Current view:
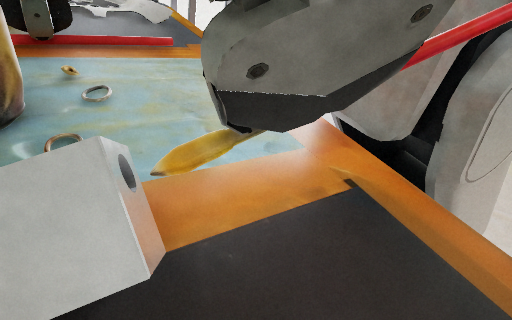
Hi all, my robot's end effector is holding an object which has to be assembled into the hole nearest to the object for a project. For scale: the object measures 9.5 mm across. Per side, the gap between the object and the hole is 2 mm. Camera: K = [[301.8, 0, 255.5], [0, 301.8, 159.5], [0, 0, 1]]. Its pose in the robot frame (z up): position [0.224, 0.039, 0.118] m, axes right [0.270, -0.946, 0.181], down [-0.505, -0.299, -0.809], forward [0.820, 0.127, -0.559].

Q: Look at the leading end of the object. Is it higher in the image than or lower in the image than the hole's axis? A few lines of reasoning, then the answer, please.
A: Leading end at [149, 174], hole at [127, 173]
Gap along the axis ≈ 5.8 mm
Pushed straight in, it lands at [132, 180]
Its miss has a component of 8.8 px toward the bottom of the picture
Scale that way ≈ 3.04 px/mm
Offset = 8.8 / 3.04 = 2.9 mm
So: lower
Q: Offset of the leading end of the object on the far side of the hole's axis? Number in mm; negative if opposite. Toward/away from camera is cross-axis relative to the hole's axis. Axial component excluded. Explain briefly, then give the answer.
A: Leading end at [149, 174], hole at [127, 173]
Gap along the axis ≈ 5.8 mm
Pushed straight in, it lands at [132, 180]
Its miss has a component of 1.4 px further from the camera
Scale that way ≈ 0.77 px/mm
Offset = 1.4 / 0.77 = 1.8 mm
So: +1.8
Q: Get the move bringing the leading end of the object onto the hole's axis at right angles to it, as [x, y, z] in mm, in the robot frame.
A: [-0.5, 1.1, 3.2]
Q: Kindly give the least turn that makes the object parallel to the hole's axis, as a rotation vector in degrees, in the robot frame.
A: [5, 4, 0]
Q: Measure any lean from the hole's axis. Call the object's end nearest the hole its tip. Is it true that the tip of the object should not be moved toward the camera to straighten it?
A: No
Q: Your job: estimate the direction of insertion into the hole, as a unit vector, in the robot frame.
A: [-0.55, 0.76, -0.36]
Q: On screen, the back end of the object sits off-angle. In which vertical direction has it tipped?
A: Up
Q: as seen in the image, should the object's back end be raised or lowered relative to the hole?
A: it should be lowered.
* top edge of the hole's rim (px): [119, 153]
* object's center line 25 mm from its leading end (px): [217, 144]
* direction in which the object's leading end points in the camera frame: [-0.91, 0.42, -0.08]
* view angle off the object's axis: 76 deg
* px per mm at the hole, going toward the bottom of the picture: 3.1
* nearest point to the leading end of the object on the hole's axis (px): [145, 167]
